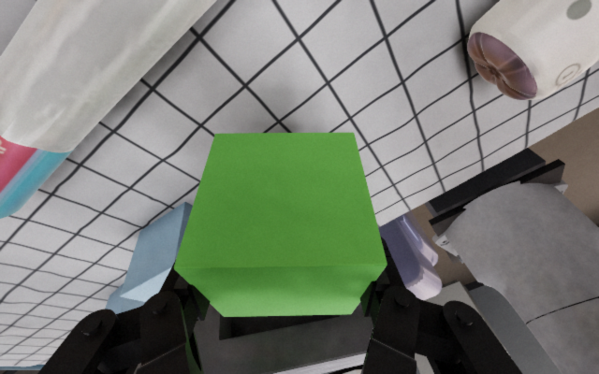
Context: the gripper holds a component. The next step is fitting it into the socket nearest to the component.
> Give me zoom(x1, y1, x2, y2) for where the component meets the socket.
zoom(130, 54, 450, 374)
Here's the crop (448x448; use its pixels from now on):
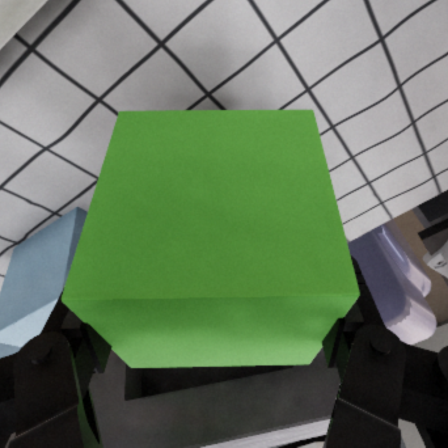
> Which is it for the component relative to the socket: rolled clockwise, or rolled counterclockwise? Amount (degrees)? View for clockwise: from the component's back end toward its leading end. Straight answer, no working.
Clockwise, 9°
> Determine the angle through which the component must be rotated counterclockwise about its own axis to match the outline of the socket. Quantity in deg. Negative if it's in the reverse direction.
9
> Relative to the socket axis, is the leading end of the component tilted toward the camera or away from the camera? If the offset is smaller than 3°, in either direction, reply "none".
Away
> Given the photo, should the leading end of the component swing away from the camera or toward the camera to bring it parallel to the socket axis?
Toward
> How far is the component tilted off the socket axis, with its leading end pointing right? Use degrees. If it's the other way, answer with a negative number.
0
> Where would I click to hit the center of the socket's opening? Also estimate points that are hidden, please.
(202,303)
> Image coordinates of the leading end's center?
(221,282)
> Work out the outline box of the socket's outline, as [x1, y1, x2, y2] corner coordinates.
[124, 233, 294, 401]
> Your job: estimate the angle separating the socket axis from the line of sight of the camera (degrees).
25°
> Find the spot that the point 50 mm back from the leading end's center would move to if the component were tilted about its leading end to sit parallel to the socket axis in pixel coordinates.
(215,213)
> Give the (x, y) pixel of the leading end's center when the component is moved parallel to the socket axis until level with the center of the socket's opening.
(223,303)
